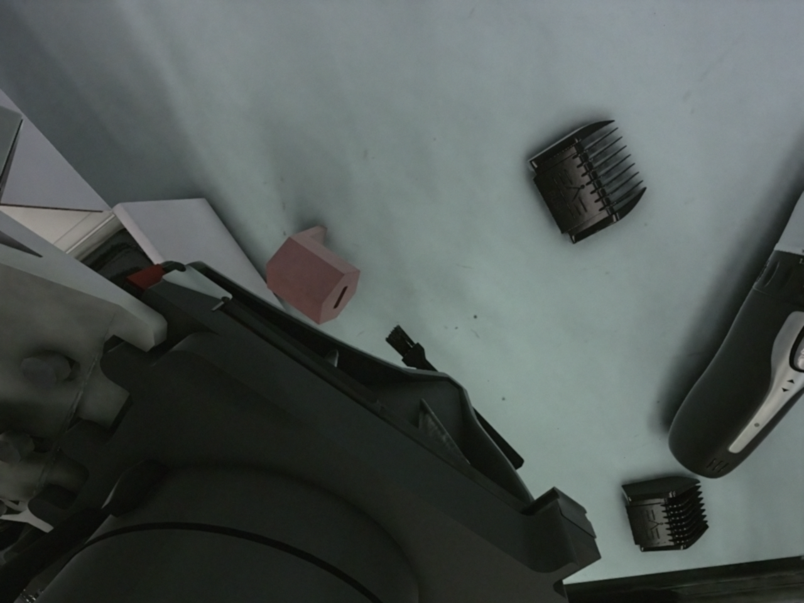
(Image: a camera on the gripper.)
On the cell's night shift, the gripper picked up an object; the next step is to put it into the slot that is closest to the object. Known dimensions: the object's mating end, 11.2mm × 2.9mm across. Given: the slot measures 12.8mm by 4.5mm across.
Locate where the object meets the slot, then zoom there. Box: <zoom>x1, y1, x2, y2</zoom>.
<zoom>290, 240, 470, 420</zoom>
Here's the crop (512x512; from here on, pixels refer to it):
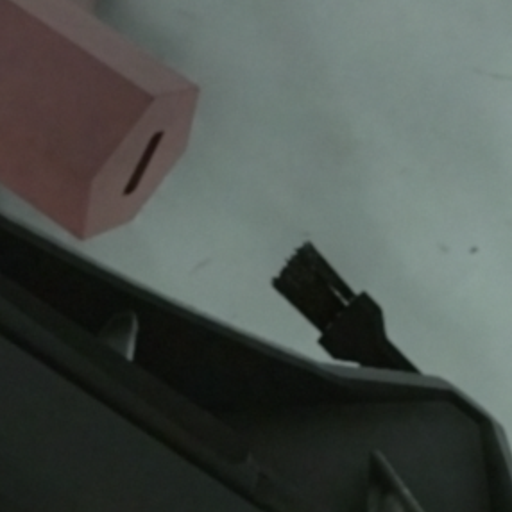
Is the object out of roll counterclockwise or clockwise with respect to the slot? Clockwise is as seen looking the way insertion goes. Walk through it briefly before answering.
Across its leading end, its midline runs from (270, 280) to (301, 238)
Matched to the slot, that would run from (265, 282) to (306, 236)
So it's rolled about 15° counterclockwise
Answer: Counterclockwise
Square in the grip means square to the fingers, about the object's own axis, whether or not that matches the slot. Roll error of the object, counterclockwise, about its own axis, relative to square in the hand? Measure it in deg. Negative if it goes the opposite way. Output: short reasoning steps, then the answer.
Across its leading end, its midline runs from (270, 280) to (301, 238)
Square in the fingers, that would run from (265, 282) to (306, 236)
So it's rolled about 15° counterclockwise
Answer: 15
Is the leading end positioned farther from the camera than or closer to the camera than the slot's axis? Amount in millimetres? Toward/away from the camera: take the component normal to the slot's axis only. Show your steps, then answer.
Leading end at (285, 259), slot at (143, 164)
Gap along the axis ≈ 27.9 mm
Pushed straight in, it lands at (151, 167)
Its miss has a component of 8.8 px farther from the camera
Scale that way ≈ 1.99 px/mm
Offset = 8.8 / 1.99 = 4.4 mm
Answer: 4.4 mm farther
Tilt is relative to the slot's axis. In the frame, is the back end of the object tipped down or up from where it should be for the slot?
down
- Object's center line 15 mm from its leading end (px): (349, 326)
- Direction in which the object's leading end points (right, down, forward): [-0.69, -0.70, 0.21]
